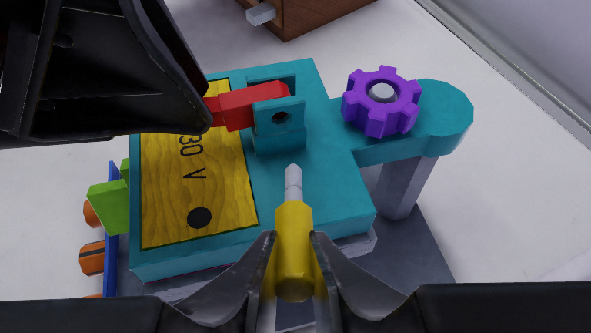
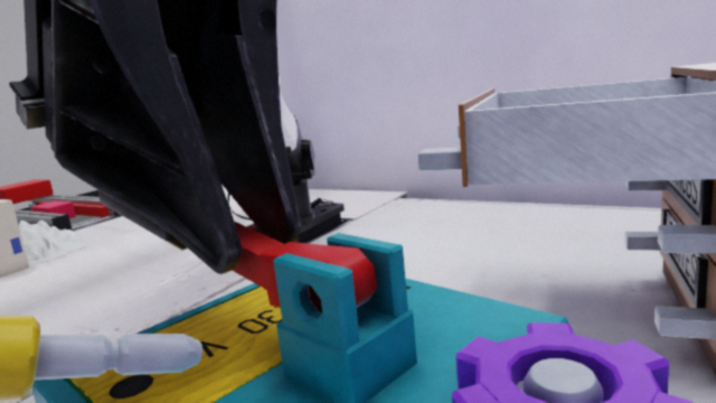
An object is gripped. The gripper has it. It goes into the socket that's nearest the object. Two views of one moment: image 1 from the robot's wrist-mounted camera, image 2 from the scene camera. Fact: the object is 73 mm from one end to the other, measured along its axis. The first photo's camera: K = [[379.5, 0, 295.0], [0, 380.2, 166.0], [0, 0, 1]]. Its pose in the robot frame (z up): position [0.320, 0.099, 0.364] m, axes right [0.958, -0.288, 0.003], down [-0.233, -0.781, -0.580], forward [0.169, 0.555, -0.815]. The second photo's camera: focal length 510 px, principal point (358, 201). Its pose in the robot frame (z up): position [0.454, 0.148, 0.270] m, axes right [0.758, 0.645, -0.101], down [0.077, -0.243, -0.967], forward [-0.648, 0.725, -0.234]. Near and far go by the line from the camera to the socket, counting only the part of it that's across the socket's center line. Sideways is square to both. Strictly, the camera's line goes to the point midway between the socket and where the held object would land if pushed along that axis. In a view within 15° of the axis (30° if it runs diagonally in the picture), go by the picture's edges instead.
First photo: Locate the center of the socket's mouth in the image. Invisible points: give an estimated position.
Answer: (280, 119)

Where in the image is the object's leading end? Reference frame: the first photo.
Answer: (293, 167)

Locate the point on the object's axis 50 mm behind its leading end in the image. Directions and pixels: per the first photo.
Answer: (294, 241)

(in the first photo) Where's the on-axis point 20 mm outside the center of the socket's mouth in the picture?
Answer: (288, 147)

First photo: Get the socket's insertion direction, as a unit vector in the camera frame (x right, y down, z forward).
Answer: [-0.23, -0.80, 0.56]

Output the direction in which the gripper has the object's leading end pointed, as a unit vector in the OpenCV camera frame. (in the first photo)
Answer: [-0.01, -0.56, 0.83]

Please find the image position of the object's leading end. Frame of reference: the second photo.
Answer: (199, 352)

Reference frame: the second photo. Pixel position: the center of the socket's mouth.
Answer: (307, 303)

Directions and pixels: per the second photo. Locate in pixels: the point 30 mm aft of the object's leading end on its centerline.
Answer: (53, 356)

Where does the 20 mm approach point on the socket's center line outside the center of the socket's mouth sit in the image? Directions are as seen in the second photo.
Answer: (247, 333)

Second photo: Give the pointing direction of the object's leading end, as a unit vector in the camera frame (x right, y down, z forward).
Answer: [0.81, 0.14, 0.57]

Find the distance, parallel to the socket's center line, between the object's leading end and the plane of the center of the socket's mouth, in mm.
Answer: 33.1 mm

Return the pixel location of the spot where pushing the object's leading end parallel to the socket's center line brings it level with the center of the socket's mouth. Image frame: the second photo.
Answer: (305, 300)

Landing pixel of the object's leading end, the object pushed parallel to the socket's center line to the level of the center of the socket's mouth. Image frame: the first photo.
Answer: (279, 118)

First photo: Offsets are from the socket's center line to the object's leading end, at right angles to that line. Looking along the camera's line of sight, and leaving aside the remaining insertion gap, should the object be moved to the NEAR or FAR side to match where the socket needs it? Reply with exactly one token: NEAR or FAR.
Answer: FAR

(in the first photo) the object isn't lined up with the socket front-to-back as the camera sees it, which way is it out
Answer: forward, toward the camera

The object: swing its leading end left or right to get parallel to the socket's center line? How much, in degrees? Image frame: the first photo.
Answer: Left, 8°

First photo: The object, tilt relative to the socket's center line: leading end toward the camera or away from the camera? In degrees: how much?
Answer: Away, 22°

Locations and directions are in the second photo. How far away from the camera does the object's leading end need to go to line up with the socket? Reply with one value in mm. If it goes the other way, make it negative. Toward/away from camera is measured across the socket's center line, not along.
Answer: -0.2

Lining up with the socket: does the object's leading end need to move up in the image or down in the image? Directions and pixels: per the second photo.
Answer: Down

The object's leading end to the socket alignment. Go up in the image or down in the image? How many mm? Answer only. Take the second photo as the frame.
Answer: Down, 1.0 mm
